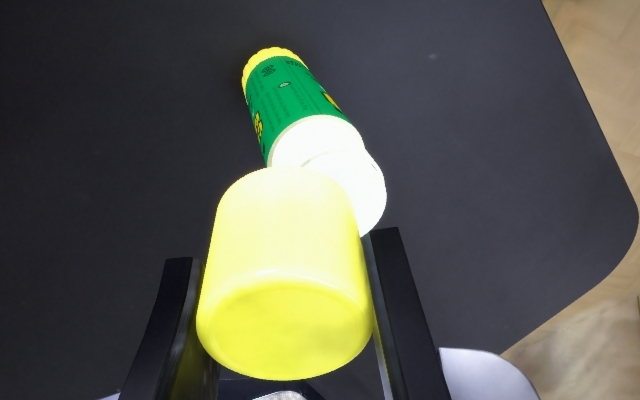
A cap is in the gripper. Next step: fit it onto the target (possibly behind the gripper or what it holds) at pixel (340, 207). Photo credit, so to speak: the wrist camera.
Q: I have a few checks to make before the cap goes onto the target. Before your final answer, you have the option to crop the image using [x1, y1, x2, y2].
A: [80, 20, 460, 400]
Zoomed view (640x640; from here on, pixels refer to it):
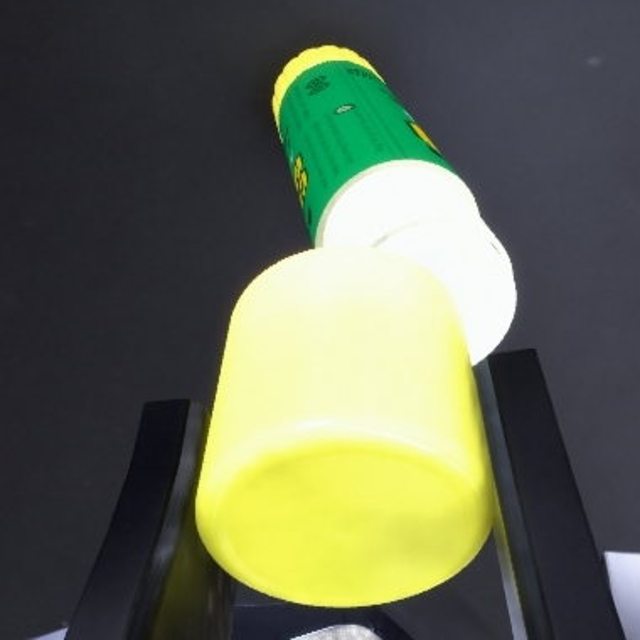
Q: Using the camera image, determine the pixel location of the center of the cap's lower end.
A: (348, 342)
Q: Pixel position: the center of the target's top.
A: (438, 315)
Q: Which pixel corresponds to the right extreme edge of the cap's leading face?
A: (461, 311)
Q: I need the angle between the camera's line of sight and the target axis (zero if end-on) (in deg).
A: 36°
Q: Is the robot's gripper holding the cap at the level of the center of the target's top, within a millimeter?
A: no
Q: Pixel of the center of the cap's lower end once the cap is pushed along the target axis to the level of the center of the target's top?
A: (338, 311)
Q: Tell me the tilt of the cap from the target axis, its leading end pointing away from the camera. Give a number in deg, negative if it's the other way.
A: -3
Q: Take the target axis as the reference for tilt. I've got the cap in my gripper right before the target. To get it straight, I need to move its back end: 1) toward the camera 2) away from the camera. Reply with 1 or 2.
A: 1
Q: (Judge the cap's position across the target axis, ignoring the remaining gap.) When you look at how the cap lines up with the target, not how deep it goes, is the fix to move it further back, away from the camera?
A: Yes
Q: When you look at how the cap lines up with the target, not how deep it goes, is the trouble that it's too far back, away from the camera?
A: No
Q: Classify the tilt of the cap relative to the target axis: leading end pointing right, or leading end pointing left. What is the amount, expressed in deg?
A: right, 12°
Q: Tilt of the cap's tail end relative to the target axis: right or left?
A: left
